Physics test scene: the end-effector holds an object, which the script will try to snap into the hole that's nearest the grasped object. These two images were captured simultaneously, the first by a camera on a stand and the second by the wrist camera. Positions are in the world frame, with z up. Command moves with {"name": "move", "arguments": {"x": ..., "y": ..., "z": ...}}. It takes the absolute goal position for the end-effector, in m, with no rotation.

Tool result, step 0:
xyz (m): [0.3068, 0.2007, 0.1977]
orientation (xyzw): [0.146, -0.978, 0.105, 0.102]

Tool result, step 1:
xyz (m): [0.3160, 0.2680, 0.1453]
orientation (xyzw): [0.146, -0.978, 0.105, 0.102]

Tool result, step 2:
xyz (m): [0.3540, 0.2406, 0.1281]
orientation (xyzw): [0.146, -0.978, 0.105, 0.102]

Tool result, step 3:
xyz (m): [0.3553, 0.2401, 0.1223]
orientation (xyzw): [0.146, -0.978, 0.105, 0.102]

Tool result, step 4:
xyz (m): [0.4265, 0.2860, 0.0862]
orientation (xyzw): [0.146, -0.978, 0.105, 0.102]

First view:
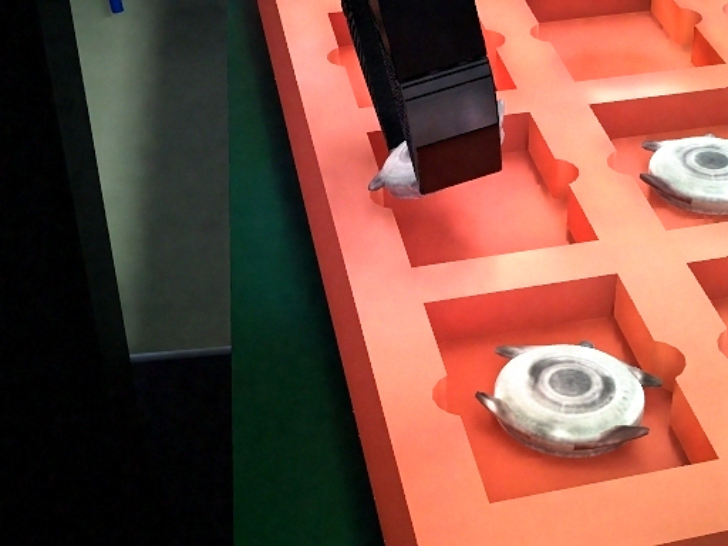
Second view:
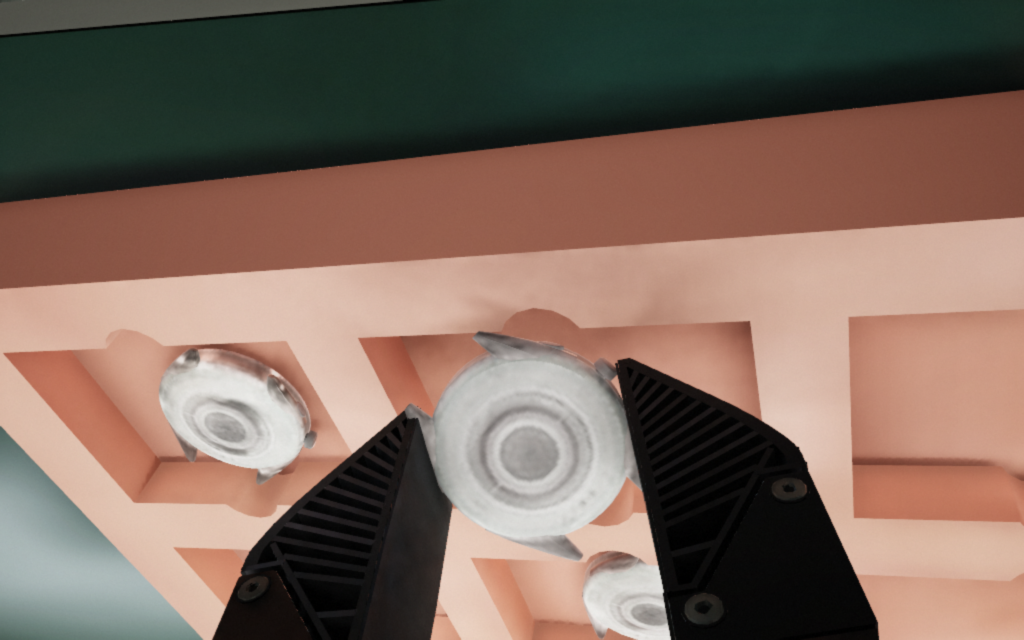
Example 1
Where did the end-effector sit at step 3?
[0.3553, 0.2401, 0.1223]

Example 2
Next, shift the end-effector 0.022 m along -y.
{"name": "move", "arguments": {"x": 0.4265, "y": 0.2640, "z": 0.0862}}
